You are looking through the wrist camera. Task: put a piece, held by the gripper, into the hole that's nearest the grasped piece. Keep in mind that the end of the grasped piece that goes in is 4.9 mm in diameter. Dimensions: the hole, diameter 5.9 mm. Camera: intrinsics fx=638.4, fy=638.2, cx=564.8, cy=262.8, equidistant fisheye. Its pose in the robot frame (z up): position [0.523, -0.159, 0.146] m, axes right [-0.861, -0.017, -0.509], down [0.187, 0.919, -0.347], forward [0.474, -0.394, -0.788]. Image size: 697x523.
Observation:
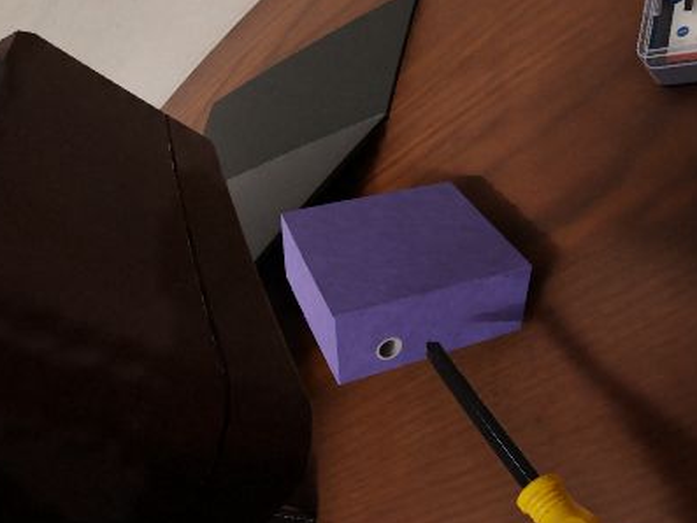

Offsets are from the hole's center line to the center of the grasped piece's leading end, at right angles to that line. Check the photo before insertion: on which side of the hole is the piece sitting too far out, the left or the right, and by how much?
The right, 9 mm
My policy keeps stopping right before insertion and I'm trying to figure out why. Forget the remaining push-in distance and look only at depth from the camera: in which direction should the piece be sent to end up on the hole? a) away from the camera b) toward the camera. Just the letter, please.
a
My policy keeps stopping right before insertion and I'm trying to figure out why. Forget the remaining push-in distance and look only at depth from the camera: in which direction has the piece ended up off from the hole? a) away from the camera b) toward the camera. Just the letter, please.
b
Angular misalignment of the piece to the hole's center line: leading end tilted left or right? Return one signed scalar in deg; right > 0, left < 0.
-1
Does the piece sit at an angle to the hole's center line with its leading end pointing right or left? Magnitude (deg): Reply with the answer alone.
left, 1°
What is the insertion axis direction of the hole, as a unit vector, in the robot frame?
[0.68, -0.74, 0.00]
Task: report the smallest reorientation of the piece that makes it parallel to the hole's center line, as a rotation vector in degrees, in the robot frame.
[2, 1, 0]
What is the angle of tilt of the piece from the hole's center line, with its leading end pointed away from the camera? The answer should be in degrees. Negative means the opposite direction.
-2
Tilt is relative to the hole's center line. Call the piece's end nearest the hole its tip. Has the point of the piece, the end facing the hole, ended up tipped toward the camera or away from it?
Toward the camera
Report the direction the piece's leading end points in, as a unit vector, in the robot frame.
[0.67, -0.74, 0.04]
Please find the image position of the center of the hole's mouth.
(389, 348)
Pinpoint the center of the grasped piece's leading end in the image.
(428, 343)
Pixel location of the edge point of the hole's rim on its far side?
(393, 355)
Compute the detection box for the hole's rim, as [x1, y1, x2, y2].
[378, 339, 399, 357]
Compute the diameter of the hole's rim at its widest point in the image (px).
23 px
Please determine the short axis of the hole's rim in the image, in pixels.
15 px
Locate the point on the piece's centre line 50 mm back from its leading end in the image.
(544, 498)
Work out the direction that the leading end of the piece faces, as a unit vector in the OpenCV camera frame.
[-0.59, -0.57, 0.58]
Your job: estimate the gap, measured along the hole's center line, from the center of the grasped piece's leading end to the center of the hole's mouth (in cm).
0.9 cm
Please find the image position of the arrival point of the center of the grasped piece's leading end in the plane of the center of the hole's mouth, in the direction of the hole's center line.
(413, 321)
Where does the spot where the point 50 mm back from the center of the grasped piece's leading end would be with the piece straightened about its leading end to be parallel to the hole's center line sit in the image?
(541, 497)
